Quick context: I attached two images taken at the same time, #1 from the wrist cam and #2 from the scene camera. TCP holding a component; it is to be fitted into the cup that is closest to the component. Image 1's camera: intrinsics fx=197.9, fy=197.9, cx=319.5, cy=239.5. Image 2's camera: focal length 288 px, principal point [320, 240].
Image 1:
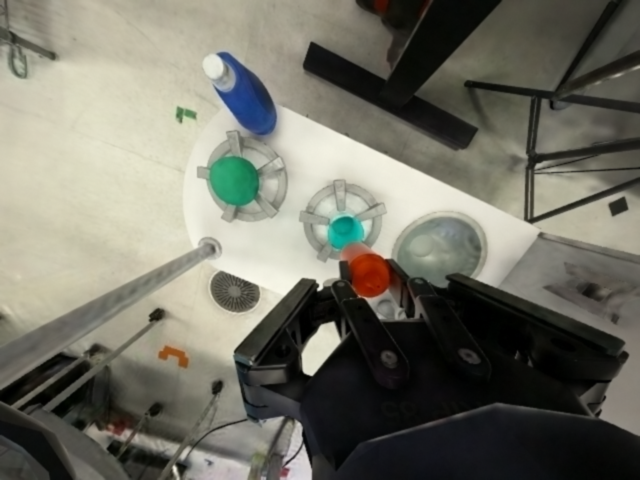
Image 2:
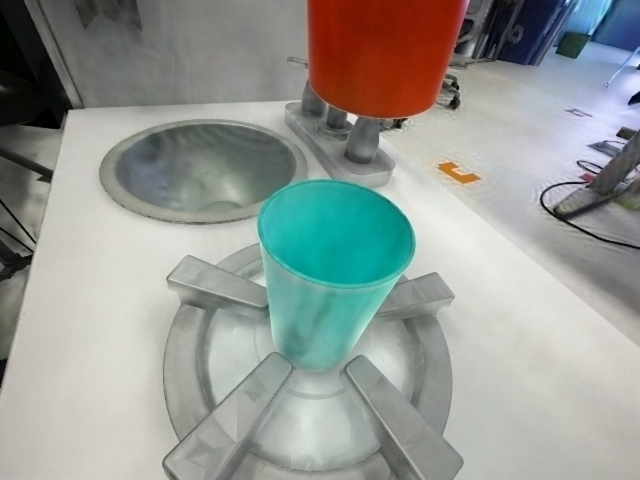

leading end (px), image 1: [355, 255]
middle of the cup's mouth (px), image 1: [345, 234]
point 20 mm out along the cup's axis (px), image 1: [347, 238]
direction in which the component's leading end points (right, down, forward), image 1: [0.07, -0.17, 0.98]
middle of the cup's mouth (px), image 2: [337, 222]
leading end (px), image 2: [371, 88]
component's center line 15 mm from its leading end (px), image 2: [385, 22]
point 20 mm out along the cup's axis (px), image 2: [350, 165]
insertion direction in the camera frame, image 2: [-0.13, 0.71, 0.70]
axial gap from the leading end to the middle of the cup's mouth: 33.2 mm
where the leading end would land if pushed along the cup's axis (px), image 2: [348, 188]
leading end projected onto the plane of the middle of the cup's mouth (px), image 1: [352, 246]
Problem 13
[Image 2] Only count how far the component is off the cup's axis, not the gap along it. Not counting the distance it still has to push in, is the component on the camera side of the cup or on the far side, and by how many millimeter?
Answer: On the far side, 19.6 mm.
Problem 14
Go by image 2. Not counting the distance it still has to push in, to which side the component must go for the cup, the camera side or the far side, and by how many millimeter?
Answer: To the camera side, 19.6 mm.
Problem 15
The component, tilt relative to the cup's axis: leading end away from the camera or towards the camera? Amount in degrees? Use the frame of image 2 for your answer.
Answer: away, 7°
